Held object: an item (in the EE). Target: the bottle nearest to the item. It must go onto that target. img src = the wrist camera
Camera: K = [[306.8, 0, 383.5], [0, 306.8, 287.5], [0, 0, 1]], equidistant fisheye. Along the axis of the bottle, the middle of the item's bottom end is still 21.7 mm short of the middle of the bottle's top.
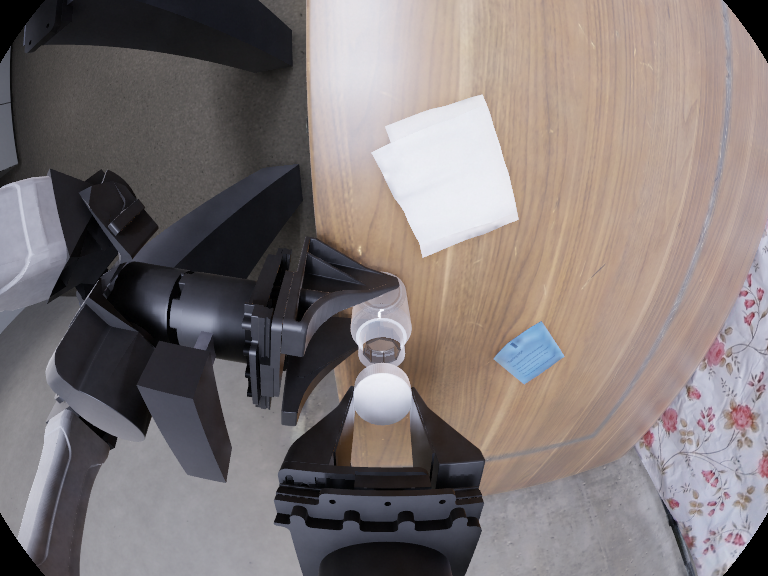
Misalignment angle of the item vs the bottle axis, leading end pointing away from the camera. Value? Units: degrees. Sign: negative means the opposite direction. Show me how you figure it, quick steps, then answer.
Leading end at [382, 388]
10 mm back along its center line: [382, 395]
If it were straight, that would be at [382, 400]
The difference has a component of 4.1 px closer to the camera
At about 0.94 px/mm, that's 4.1 / 0.94 = 4.4 mm
Its rear end leans asin(4.4 / 10) = 26° that way, so its leading end points farther from the camera
So: 26
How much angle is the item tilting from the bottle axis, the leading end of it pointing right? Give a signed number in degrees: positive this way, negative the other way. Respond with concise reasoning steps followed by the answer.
Leading end at [382, 388]
10 mm back along its center line: [382, 395]
If it were straight, that would be at [382, 400]
The difference has a component of 0.1 px left
At about 1.58 px/mm, that's 0.1 / 1.58 = 0.1 mm
Its rear end leans asin(0.1 / 10) = 1° that way, so its leading end points right
So: 1
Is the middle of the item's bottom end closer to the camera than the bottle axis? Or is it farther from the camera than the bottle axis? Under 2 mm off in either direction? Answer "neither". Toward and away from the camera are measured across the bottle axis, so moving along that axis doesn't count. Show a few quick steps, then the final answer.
Leading end at [382, 388], bottle at [381, 352]
Gap along the axis ≈ 21.7 mm
Pushed straight on, it lands at [381, 365]
Its miss has a component of 12.8 px farther from the camera
Scale that way ≈ 1.0 px/mm
Offset = 12.8 / 1.0 = 12.8 mm
So: Farther
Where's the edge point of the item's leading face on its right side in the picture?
[410, 387]
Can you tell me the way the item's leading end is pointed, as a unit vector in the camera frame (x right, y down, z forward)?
[-0.01, -0.11, 0.99]
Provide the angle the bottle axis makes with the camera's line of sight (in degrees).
44°
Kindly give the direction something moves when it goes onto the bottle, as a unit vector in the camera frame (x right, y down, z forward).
[-0.03, -0.53, 0.85]
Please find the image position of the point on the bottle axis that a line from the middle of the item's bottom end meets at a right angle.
[382, 375]
